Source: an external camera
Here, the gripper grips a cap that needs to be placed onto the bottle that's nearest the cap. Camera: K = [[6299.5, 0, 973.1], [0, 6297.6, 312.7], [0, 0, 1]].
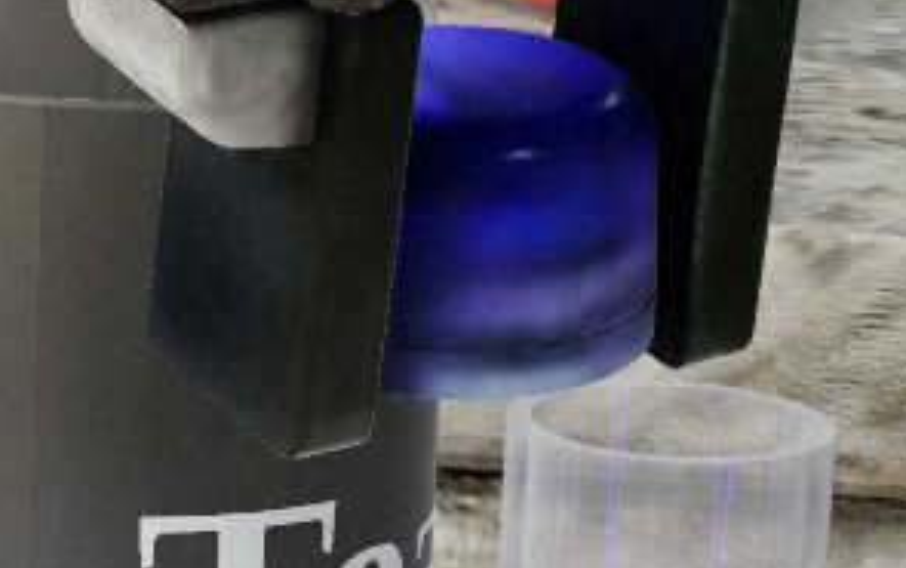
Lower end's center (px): (455,324)
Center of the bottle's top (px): (672,419)
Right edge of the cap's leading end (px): (654,334)
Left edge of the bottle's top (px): (505,411)
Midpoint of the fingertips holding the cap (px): (456,354)
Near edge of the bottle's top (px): (672,462)
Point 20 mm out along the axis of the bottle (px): (686,164)
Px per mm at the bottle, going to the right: 13.1
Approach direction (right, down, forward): [-0.07, 0.97, 0.23]
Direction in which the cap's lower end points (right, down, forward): [-0.07, 0.93, 0.37]
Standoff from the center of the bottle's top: 5.1 mm
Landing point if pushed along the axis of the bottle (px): (452,388)

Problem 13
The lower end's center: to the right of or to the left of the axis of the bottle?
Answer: Left

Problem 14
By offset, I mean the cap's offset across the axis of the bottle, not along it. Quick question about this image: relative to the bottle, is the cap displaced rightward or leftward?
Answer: It's displaced leftward.

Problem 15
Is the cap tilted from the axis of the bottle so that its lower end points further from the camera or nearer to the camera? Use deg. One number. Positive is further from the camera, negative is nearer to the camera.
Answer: +8.5

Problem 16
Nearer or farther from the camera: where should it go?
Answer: nearer

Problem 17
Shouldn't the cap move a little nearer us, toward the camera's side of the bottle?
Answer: Yes
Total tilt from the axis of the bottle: 8.5°
